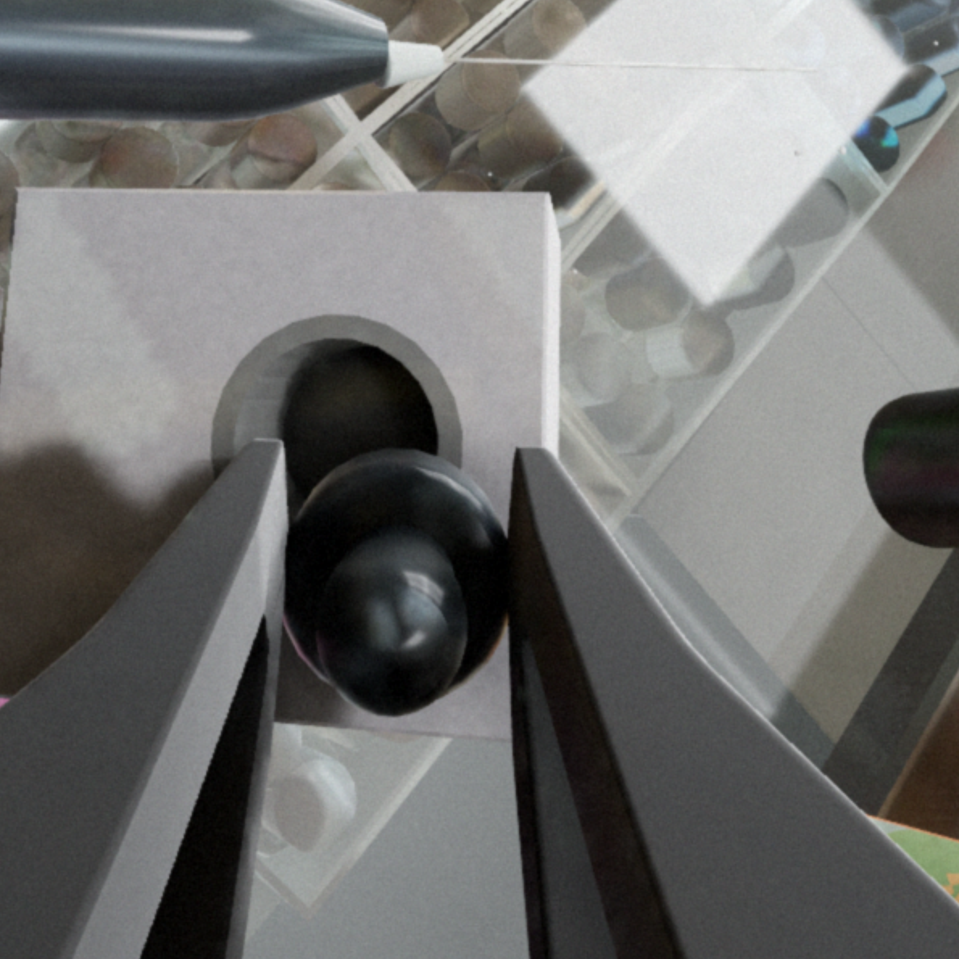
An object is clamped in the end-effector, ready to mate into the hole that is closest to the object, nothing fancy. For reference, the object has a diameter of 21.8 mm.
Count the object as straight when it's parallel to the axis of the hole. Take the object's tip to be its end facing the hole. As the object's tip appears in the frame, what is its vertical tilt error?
Tip tilted up
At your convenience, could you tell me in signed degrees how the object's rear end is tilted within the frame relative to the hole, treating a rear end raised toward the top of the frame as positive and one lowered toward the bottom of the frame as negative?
-4°
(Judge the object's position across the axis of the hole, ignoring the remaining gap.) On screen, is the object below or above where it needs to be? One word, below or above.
below
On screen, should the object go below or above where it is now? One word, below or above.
above
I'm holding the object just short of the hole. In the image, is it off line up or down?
down
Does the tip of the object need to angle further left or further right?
Further right
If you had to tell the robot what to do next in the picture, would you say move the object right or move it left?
I'd say move it left.
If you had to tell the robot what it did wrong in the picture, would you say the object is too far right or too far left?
I'd say it's too far right.
